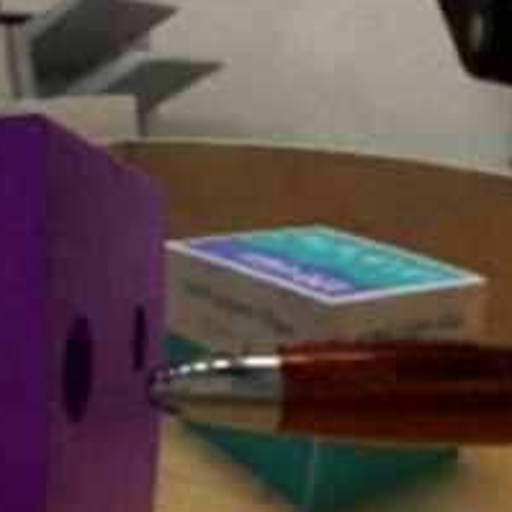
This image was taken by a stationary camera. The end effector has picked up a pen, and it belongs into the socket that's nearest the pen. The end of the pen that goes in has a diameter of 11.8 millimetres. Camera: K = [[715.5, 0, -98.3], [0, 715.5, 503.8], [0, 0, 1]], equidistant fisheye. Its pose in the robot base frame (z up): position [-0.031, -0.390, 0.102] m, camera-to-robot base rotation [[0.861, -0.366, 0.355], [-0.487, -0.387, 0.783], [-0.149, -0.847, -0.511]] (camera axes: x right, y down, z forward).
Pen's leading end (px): [146, 389]
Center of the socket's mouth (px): [79, 369]
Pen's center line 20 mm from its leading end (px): [312, 390]
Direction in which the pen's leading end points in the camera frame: [-0.96, 0.00, 0.29]
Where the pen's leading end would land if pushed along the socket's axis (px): [88, 384]
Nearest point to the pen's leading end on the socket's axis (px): [140, 374]
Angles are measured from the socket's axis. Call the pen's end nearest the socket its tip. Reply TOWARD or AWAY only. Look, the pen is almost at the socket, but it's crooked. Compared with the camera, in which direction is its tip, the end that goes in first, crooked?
TOWARD
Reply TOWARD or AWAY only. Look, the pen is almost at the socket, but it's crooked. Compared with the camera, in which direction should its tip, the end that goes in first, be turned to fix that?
AWAY
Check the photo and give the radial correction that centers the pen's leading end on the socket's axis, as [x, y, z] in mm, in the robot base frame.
[-2.9, -1.8, 3.1]
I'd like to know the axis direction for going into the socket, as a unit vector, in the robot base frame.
[-0.53, 0.85, 0.00]
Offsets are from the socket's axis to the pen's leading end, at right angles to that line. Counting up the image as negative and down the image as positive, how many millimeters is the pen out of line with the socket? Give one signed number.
+1.5 mm
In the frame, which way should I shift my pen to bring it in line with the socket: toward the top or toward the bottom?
top
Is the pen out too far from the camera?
Yes
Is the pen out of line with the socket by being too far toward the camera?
No
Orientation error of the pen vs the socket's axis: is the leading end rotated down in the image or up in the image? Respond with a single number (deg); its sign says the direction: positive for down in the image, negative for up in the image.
5.6
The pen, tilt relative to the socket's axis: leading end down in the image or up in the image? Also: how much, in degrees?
5.6° down
